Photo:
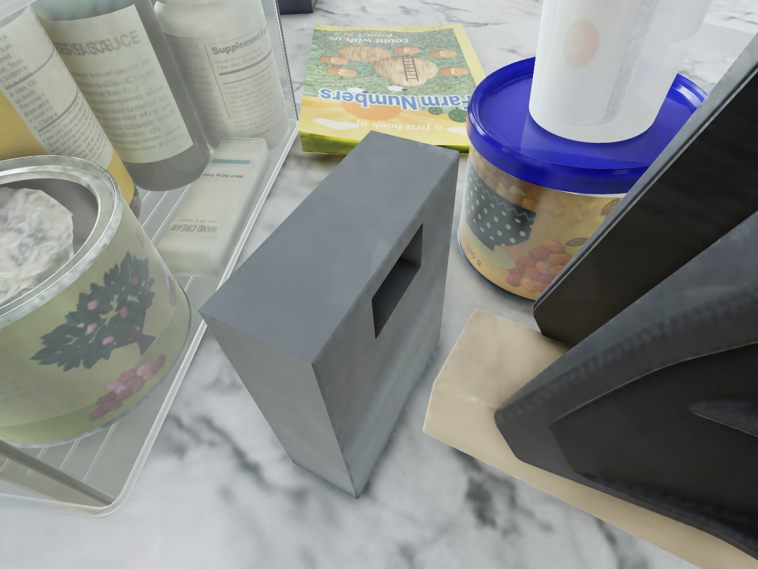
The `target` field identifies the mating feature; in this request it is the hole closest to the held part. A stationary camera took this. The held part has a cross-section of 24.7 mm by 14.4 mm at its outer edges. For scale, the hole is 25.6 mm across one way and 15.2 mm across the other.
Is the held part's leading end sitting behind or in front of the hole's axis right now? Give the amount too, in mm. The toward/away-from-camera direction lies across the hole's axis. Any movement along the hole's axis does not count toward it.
5.8 mm in front
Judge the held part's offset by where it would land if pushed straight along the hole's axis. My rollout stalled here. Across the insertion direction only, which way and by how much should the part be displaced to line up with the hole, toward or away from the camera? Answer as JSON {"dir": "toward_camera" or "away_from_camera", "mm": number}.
{"dir": "away_from_camera", "mm": 5.8}
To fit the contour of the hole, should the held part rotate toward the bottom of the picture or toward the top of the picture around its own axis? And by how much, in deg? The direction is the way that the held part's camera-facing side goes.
15 deg down
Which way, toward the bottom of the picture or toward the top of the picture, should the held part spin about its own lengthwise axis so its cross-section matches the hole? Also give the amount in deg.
15 deg down
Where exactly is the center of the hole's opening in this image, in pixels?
[399, 280]
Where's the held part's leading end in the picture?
[449, 366]
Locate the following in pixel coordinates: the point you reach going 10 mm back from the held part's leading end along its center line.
[497, 386]
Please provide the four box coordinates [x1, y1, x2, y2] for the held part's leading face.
[421, 306, 475, 432]
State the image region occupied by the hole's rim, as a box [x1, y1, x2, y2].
[371, 222, 422, 340]
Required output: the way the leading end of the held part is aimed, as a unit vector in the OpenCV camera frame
[-0.88, -0.33, 0.33]
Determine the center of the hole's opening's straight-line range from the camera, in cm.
10.0 cm
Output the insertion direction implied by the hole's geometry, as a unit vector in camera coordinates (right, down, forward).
[-0.88, -0.33, 0.33]
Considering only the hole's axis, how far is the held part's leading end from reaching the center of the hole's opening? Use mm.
18.5 mm
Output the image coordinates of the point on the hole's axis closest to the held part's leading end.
[475, 308]
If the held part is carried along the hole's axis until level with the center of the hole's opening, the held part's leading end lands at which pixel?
[370, 333]
